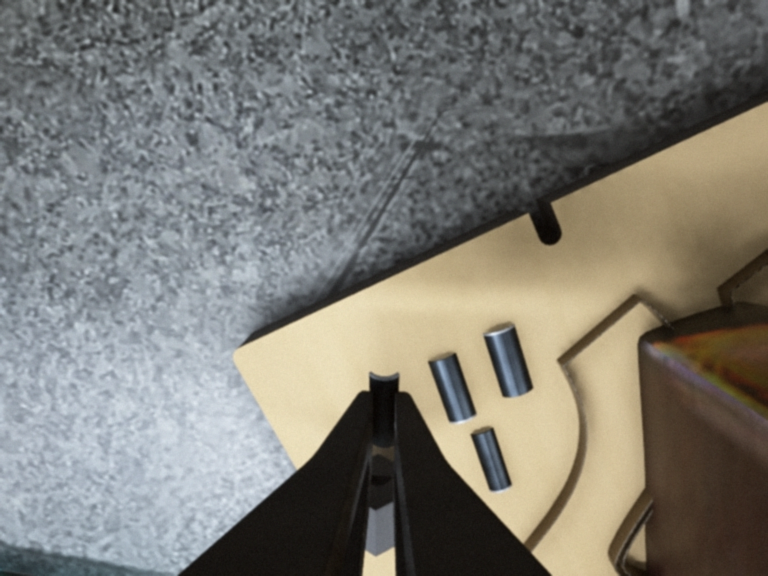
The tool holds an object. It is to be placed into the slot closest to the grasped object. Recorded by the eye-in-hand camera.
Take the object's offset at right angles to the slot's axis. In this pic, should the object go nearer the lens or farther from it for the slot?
Nearer
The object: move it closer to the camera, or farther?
Closer
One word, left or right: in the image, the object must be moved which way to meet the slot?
left
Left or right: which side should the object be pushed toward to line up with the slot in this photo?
left
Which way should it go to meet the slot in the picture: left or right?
Left
